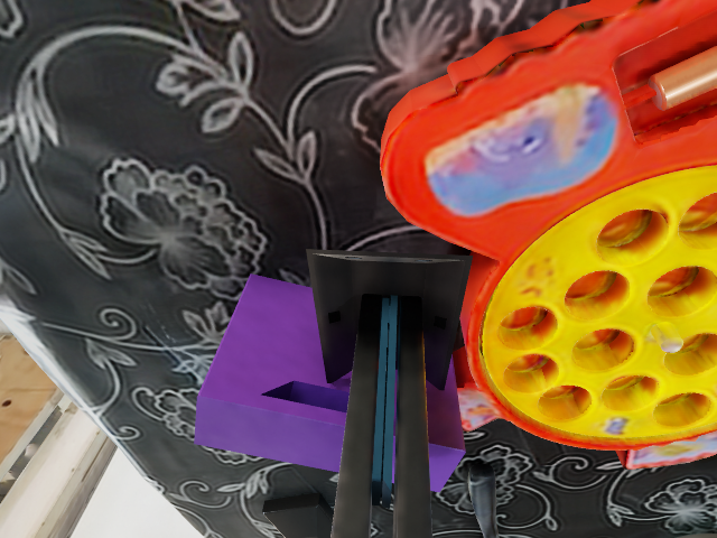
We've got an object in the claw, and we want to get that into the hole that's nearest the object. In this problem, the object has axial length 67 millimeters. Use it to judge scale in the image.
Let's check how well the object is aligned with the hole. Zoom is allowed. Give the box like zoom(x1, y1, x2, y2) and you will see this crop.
zoom(70, 70, 500, 500)
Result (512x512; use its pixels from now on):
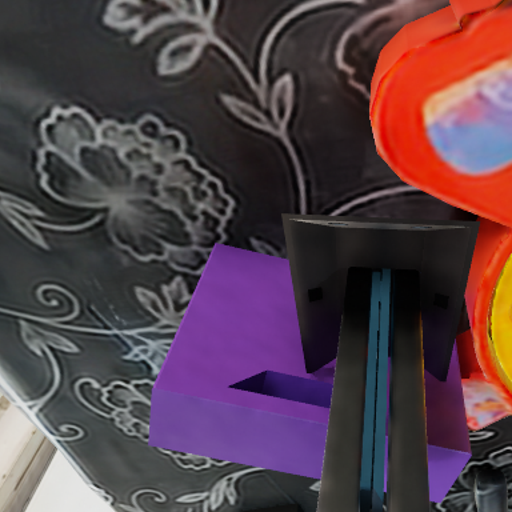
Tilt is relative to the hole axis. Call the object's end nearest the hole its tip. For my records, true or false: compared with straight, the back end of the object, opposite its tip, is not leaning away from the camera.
True
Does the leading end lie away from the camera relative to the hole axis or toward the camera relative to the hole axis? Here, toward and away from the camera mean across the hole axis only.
away
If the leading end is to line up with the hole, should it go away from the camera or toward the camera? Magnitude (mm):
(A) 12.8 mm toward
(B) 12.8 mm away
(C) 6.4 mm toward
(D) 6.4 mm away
A
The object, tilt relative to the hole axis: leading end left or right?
right
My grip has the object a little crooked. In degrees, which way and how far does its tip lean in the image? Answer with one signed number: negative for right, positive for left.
-12°
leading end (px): (376, 365)
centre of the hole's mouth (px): (301, 389)
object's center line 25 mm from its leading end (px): (377, 317)
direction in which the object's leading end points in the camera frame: [0.03, 0.68, 0.73]
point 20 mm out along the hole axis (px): (315, 342)
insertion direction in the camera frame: [-0.24, 0.79, 0.57]
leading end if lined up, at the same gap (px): (305, 374)
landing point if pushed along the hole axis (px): (370, 379)
